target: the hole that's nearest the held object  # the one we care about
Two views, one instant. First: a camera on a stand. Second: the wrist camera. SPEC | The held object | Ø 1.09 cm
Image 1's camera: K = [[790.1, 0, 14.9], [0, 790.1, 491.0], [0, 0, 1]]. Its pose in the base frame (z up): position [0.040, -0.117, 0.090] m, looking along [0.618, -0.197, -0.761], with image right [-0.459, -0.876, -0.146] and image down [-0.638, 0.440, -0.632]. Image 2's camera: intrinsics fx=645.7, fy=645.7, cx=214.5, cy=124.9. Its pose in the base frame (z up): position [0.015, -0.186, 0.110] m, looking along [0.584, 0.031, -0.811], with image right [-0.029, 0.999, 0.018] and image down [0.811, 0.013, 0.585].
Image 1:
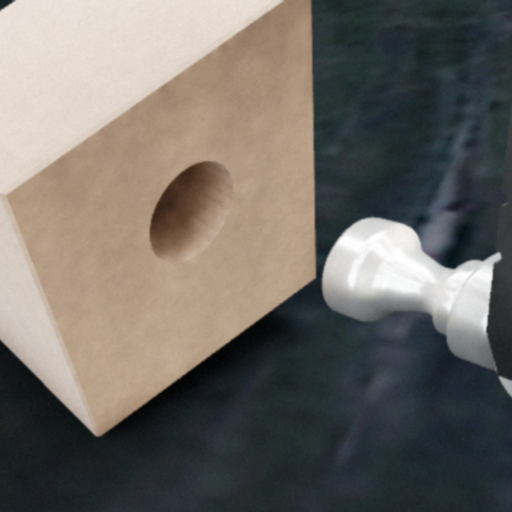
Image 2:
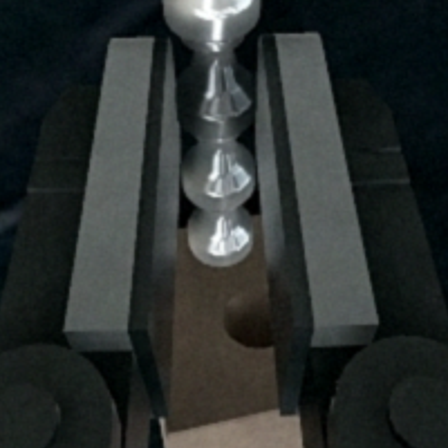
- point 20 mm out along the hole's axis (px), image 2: (259, 243)

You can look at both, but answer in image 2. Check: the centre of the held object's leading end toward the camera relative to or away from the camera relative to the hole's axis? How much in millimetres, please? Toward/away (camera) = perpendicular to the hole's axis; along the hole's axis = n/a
0.3 mm toward

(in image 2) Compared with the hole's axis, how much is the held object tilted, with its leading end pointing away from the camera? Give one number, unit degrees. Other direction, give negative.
12
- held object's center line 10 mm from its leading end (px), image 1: (430, 288)
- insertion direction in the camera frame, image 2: [0.03, 0.81, 0.59]
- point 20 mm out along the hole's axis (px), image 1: (303, 283)
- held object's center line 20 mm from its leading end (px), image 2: (218, 167)
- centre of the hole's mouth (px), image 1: (191, 214)

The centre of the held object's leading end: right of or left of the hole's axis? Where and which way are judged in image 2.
left

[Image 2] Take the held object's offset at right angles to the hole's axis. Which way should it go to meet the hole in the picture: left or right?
Right
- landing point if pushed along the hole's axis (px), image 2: (223, 318)
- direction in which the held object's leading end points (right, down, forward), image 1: [-0.47, -0.46, 0.75]
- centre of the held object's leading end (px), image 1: (355, 265)
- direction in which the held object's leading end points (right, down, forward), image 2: [0.03, 0.67, 0.75]

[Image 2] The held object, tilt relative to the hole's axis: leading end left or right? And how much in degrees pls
0°

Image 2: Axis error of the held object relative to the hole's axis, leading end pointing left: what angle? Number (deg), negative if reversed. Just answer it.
0
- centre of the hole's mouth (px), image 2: (257, 317)
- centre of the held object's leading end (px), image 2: (220, 239)
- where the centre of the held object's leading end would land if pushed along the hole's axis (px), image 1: (231, 194)

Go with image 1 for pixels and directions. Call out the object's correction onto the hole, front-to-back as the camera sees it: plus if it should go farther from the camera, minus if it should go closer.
-4.9 mm
